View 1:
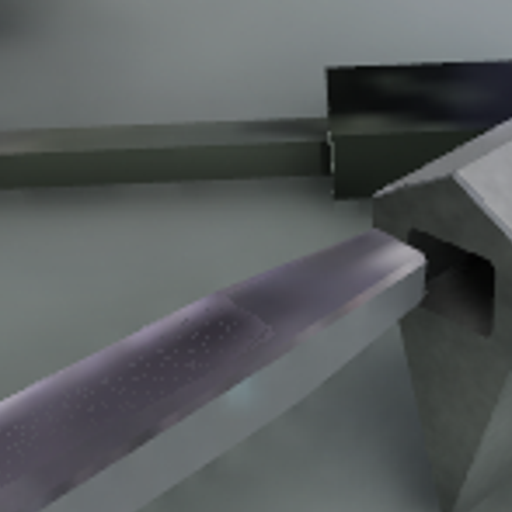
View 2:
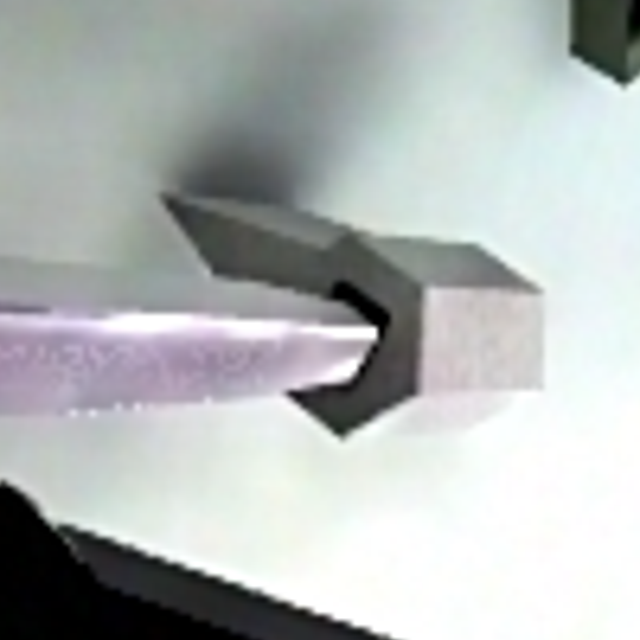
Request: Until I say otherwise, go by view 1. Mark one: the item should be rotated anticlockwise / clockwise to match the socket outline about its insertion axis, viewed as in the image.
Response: anticlockwise
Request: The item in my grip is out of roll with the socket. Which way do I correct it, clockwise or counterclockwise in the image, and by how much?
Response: Counterclockwise, by 7°.
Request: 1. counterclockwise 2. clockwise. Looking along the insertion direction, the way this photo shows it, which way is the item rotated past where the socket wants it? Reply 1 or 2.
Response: 2
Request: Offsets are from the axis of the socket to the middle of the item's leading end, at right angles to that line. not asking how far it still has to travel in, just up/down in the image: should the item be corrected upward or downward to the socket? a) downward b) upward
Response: a
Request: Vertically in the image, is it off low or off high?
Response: High
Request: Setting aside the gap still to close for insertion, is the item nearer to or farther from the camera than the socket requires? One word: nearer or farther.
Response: nearer
